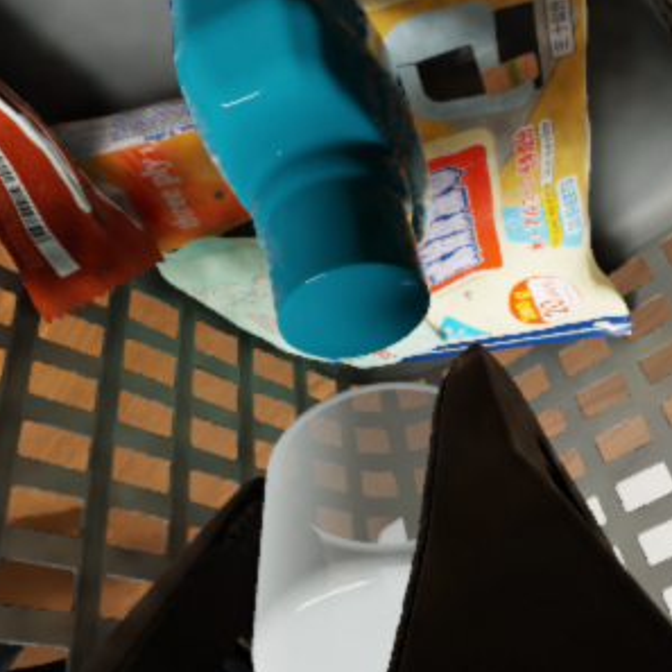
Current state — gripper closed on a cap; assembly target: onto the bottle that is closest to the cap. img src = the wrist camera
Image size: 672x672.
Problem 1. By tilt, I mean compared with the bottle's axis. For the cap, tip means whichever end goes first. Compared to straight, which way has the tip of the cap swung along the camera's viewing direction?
Away from the camera

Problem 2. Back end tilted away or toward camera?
toward

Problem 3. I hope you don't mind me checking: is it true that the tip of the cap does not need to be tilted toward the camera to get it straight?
No

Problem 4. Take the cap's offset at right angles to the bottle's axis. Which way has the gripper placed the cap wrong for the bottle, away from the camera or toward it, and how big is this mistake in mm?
Toward the camera, 6 mm.

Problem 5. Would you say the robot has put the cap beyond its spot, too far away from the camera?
No

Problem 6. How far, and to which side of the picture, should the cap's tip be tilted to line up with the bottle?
5° to the left

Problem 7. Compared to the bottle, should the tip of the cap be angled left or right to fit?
Left.

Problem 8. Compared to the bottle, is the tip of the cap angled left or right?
Right.
